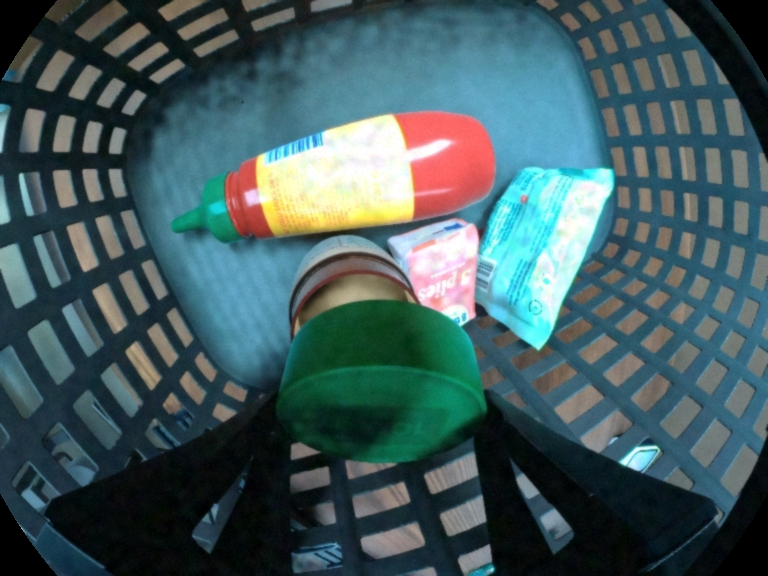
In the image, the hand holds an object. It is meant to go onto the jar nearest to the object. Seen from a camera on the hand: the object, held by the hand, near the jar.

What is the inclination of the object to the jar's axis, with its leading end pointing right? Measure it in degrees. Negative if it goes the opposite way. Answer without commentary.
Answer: 15.3
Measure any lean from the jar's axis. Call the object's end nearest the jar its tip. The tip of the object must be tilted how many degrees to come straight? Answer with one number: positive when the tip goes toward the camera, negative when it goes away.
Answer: -16.3°
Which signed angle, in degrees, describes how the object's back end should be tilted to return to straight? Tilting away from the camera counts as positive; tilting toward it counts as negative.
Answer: -16.3°
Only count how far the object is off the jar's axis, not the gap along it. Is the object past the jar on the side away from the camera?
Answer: Yes
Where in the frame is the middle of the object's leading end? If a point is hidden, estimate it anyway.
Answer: [381, 370]
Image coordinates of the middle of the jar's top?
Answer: [360, 337]
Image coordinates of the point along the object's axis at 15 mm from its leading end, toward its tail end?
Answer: [381, 405]
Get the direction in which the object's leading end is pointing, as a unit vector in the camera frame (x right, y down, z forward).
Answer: [0.01, -0.60, 0.80]
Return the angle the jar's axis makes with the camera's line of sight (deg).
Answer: 28.2
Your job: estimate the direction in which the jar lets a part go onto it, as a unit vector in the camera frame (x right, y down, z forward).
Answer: [-0.20, -0.31, 0.93]
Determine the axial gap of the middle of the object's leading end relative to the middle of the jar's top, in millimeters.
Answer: 22.8
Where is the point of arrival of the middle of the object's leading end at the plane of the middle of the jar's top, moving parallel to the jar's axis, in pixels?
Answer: [371, 341]
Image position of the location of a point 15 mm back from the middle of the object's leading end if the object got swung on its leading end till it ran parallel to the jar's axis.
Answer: [390, 395]
